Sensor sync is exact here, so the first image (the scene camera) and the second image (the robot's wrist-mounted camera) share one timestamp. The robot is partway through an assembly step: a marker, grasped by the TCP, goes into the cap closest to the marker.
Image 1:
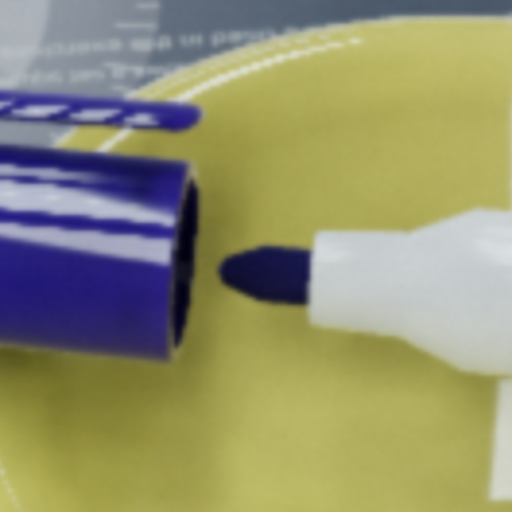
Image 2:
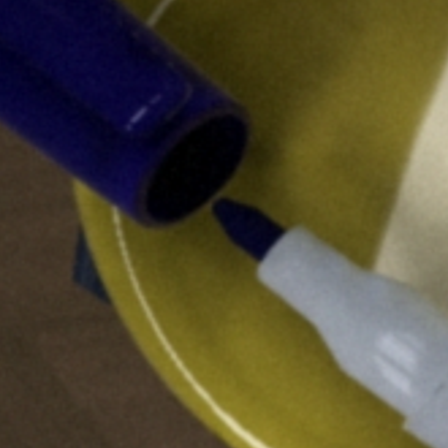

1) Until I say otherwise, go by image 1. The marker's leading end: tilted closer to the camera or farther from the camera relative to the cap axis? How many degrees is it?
0°

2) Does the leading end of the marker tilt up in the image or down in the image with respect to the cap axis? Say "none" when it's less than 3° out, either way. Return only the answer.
none

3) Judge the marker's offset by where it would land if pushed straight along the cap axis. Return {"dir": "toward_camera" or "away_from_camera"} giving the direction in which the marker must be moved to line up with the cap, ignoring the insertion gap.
{"dir": "away_from_camera"}

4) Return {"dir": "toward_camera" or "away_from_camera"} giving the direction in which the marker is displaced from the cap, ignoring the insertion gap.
{"dir": "toward_camera"}

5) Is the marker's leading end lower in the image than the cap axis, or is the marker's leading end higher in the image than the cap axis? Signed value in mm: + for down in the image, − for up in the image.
0
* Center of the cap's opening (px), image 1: (184, 263)
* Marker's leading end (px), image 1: (217, 270)
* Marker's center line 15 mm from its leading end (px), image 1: (411, 285)
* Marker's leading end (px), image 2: (214, 201)
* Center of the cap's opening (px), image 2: (199, 170)
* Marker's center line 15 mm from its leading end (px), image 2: (342, 300)
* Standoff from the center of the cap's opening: 3 mm
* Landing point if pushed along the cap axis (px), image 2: (188, 181)
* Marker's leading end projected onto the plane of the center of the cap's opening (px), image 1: (181, 266)
